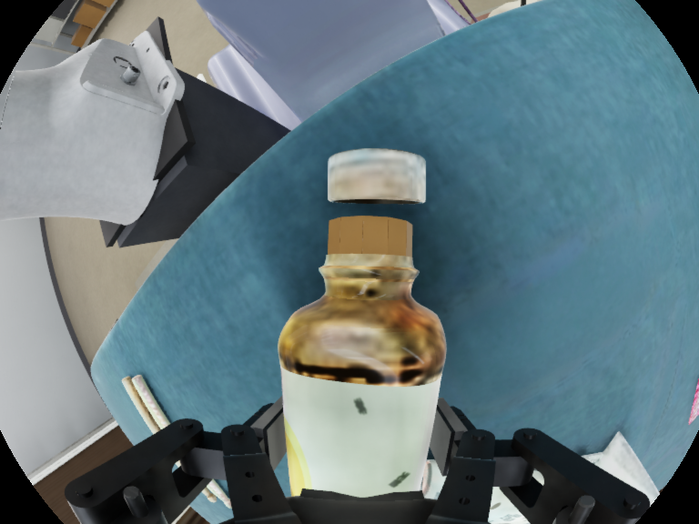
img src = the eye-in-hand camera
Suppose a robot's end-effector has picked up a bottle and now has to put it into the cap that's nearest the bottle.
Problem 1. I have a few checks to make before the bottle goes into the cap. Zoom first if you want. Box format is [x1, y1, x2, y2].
[200, 40, 620, 460]
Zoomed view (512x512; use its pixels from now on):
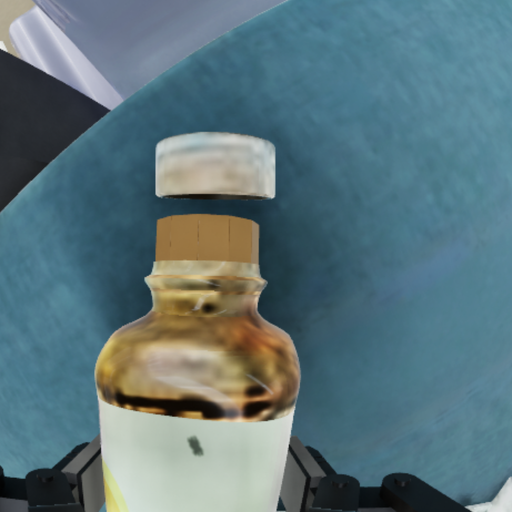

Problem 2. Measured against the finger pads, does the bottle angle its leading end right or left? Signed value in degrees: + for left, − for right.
0

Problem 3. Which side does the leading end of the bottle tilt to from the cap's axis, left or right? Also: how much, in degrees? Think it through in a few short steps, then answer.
Leading end at (207, 223)
50 mm back along its center line: (202, 369)
If it were straight, that would be at (204, 359)
The difference has a component of 0.9 px left
At about 2.78 px/mm, that's 0.9 / 2.78 = 0.3 mm
Its rear end leans asin(0.3 / 50) = 0° that way
=> 0 degrees

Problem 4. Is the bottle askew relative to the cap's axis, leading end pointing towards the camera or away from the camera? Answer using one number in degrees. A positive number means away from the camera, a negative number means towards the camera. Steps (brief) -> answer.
If it were straight, the bottle would be seen about 92° from end-on
It's seen about 80° from end-on
Its rear end leans 92 - 80 = 12° towards the camera, so its leading end points away from the camera
=> 12

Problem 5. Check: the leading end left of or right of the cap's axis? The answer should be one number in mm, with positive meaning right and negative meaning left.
-2.5

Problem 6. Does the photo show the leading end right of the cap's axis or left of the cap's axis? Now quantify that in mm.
left, 2.5 mm
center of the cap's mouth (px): (215, 197)
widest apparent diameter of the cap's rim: 106 px
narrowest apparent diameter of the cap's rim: 6 px
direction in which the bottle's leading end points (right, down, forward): [0.03, -1.00, 0.03]
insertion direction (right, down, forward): [0.01, -0.98, -0.17]
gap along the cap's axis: 9.2 mm
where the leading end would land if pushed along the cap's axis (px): (207, 197)
